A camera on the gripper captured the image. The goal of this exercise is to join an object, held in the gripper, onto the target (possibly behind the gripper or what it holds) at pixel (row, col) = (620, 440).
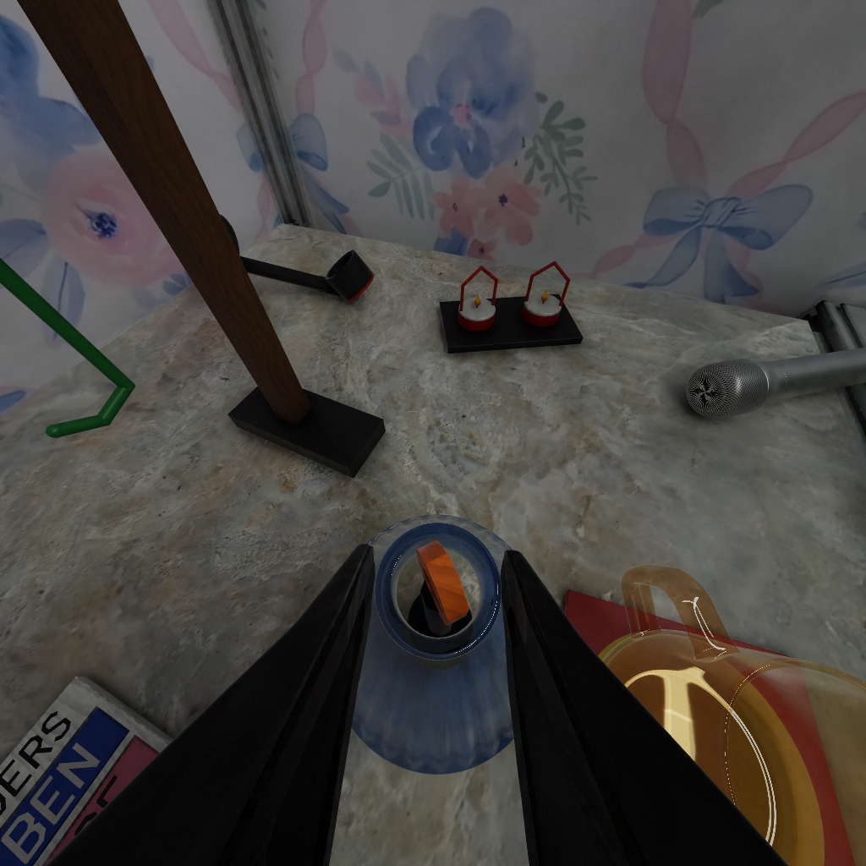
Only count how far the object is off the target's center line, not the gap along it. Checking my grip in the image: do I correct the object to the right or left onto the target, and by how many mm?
Right, 1.6 mm
